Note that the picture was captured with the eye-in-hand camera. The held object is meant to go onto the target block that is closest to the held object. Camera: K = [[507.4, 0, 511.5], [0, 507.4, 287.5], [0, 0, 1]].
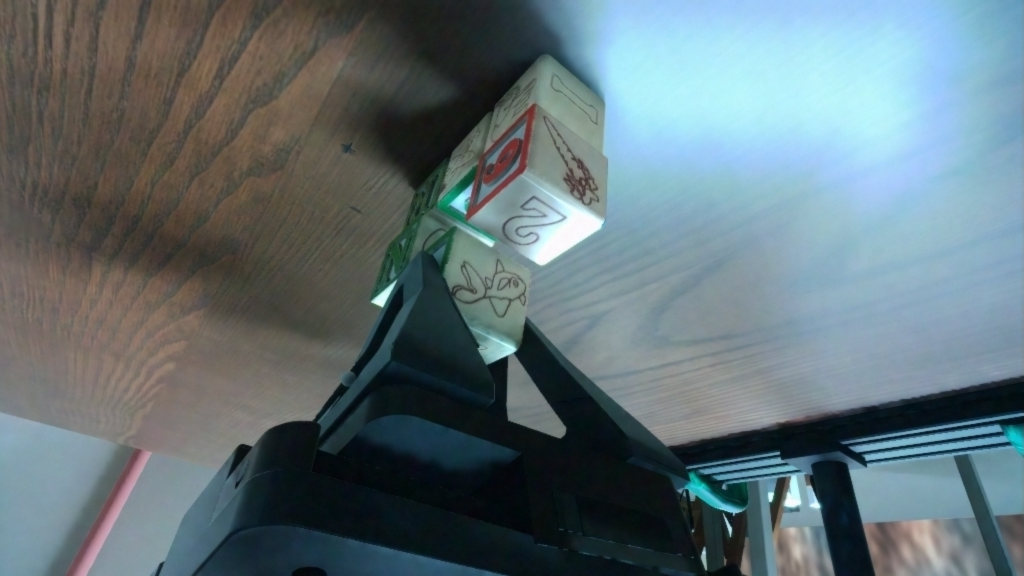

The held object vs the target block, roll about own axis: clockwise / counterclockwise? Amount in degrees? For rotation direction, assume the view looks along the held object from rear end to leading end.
Clockwise, 1°

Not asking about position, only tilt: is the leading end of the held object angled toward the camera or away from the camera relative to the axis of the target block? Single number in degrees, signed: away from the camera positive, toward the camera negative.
0

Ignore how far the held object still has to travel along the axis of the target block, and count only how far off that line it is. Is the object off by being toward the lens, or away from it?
Toward the lens, 4 mm.

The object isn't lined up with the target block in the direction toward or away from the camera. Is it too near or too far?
Too near

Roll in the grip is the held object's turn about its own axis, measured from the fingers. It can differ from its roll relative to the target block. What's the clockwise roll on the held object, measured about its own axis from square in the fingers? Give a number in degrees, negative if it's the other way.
0

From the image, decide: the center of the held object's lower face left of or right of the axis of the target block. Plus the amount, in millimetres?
Left, 2 mm

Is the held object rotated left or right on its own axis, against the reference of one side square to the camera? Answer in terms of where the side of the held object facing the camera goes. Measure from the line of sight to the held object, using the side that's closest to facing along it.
Right
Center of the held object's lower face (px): (469, 265)
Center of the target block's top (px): (488, 207)
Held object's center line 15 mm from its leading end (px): (461, 303)
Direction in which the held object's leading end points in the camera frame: [0.14, -0.82, 0.56]
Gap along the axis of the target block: 31 mm
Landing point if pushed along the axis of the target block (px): (484, 198)
